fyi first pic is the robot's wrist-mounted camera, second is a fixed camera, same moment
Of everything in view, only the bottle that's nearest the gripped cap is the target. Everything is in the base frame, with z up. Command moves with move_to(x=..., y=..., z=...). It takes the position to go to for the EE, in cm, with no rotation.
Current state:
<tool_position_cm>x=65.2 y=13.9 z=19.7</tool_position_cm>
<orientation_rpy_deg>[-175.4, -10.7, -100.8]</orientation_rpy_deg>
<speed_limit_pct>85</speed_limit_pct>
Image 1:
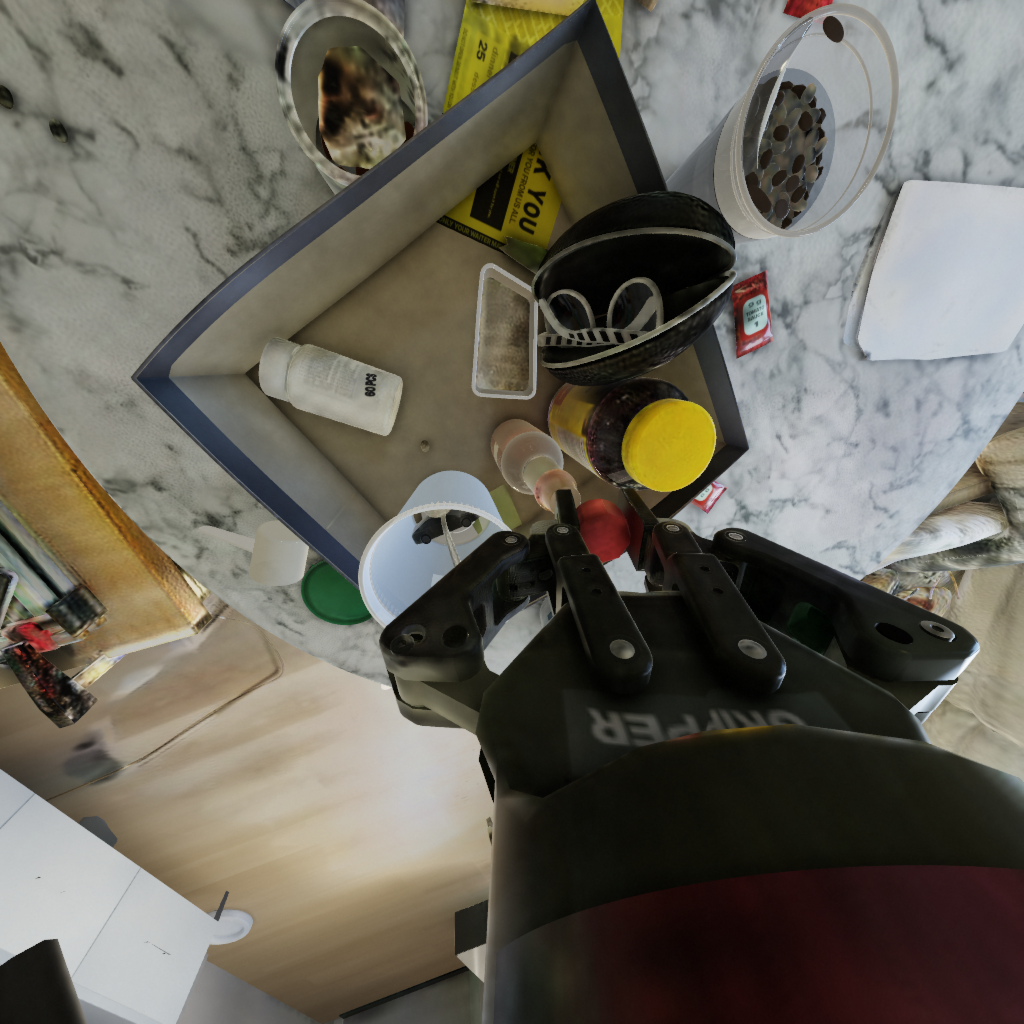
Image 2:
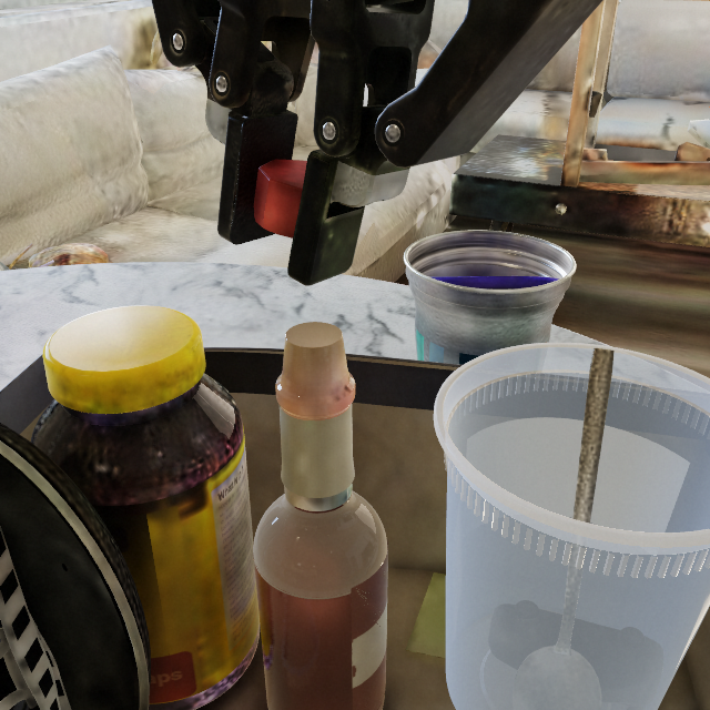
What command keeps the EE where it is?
move_to(x=65.2, y=13.9, z=19.7)
